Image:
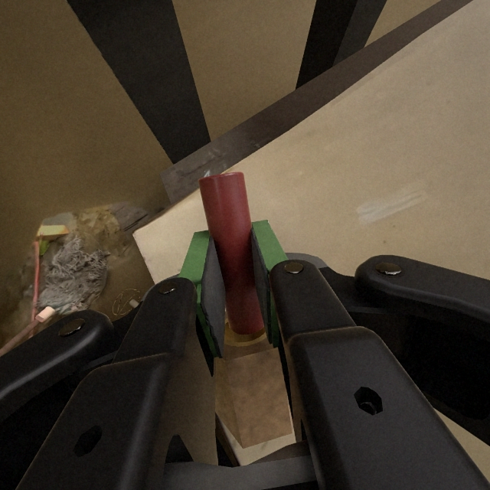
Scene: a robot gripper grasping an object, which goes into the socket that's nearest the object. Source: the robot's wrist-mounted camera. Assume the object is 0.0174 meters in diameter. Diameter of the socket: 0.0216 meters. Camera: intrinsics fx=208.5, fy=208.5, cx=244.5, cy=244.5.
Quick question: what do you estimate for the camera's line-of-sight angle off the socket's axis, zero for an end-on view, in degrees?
57 degrees

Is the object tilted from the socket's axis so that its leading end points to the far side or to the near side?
far side

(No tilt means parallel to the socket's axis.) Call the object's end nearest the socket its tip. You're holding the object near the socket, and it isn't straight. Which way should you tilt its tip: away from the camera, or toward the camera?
toward

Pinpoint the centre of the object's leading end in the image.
(247, 322)

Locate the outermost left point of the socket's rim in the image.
(222, 331)

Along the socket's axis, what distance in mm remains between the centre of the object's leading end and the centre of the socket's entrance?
2.0 mm

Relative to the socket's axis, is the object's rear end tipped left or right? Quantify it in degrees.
left, 1 degree

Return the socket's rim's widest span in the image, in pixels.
47 px

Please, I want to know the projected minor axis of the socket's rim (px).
27 px

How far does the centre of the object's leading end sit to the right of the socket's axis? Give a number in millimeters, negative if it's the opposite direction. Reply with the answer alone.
1.6

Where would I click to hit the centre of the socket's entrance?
(245, 326)

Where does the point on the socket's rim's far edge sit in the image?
(243, 314)

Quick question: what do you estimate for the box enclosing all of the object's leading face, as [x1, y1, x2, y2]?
[229, 311, 266, 336]

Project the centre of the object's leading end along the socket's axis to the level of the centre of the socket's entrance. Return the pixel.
(248, 326)

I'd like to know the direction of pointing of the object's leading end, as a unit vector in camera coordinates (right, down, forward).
[0.16, 0.95, 0.27]

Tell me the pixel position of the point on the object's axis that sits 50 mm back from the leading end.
(228, 217)

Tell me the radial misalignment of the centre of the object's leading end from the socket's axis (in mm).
1.6 mm
